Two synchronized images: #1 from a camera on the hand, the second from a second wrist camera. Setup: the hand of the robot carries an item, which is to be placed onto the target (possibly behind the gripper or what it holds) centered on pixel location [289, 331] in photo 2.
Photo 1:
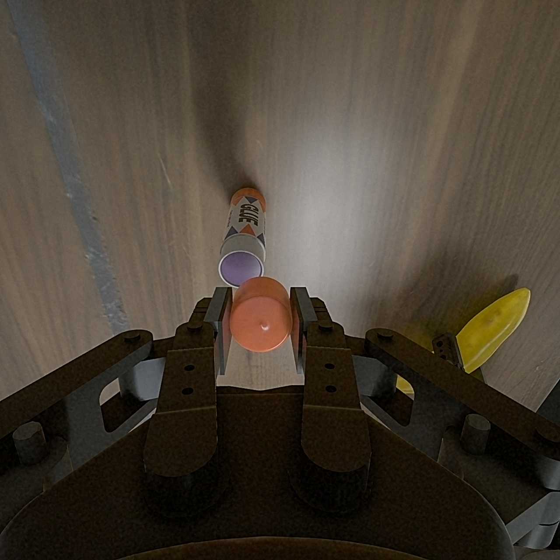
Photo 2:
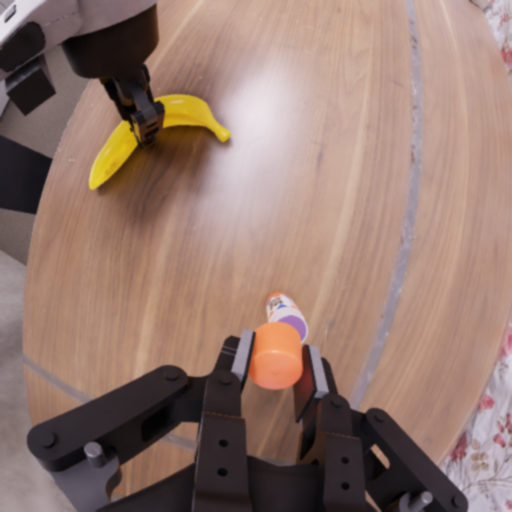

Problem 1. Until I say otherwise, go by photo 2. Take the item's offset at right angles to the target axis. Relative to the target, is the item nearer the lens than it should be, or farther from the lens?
Nearer
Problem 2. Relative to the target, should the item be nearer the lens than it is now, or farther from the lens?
Farther
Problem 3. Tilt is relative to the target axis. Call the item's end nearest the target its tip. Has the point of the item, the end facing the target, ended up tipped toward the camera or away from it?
Toward the camera
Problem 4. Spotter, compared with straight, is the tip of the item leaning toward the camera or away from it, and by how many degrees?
Toward the camera, 15°
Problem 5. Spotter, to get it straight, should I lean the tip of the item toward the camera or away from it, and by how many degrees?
Away from the camera, 15°
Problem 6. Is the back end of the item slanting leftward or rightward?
It slants leftward.
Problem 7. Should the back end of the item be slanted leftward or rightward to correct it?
It should be slanted rightward.
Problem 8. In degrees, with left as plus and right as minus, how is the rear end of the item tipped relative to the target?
+9°
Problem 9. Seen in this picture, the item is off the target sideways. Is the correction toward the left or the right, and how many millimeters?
Toward the right, 9.7 mm
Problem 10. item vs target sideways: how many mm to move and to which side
9.7 mm, right
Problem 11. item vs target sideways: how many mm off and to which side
9.7 mm, left
